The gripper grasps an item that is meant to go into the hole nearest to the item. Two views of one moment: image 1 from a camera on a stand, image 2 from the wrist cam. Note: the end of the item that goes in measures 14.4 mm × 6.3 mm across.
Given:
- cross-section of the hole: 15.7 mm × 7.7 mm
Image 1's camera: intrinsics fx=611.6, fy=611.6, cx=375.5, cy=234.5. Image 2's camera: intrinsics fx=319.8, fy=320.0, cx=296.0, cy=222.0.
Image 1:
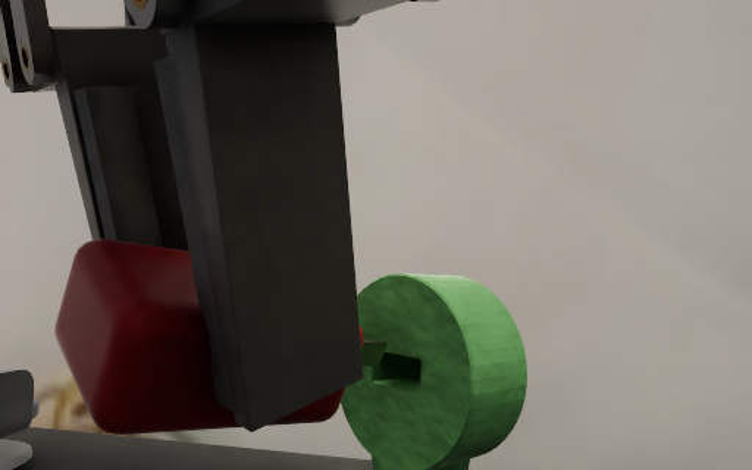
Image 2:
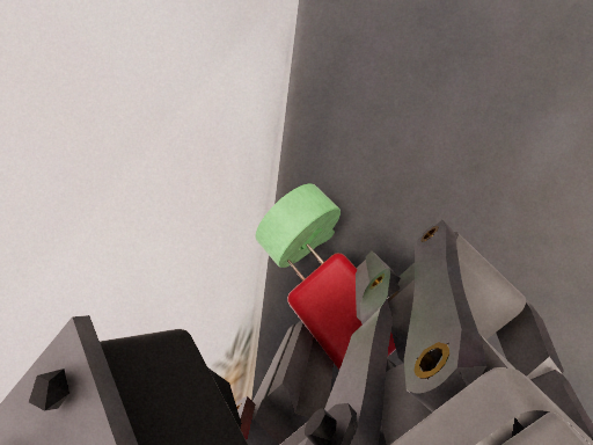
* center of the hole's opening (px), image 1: (395, 371)
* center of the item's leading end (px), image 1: (366, 339)
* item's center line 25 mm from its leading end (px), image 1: (278, 336)
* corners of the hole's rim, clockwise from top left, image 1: (373, 349), (421, 358), (420, 394), (371, 382)
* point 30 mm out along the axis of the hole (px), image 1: (286, 383)
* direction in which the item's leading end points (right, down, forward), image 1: [0.73, 0.14, 0.67]
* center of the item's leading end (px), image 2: (298, 253)
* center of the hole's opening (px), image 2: (310, 239)
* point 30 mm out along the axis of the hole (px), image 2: (350, 281)
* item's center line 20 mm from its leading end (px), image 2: (323, 282)
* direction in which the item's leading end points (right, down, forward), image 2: [-0.62, -0.69, 0.38]
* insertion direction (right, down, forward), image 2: [-0.65, -0.69, 0.32]
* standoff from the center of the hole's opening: 1.8 mm
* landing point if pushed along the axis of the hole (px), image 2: (295, 250)
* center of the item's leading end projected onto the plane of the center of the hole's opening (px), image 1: (372, 339)
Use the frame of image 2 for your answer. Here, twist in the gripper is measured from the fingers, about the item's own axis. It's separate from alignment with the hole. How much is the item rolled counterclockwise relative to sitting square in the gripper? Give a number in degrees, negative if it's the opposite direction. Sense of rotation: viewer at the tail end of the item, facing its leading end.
-17
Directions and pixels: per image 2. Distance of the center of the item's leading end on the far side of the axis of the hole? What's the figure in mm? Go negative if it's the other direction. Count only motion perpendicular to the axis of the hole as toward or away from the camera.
-3.2
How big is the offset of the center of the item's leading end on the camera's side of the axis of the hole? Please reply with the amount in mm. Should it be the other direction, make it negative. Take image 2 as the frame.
+3.2
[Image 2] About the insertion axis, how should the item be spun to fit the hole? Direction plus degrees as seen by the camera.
CCW 23°
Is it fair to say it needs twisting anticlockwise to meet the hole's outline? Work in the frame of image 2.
Yes
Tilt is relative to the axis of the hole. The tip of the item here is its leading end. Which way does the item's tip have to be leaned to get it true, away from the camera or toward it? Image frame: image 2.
Toward
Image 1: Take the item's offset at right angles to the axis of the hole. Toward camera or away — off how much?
6.9 mm away from the camera.
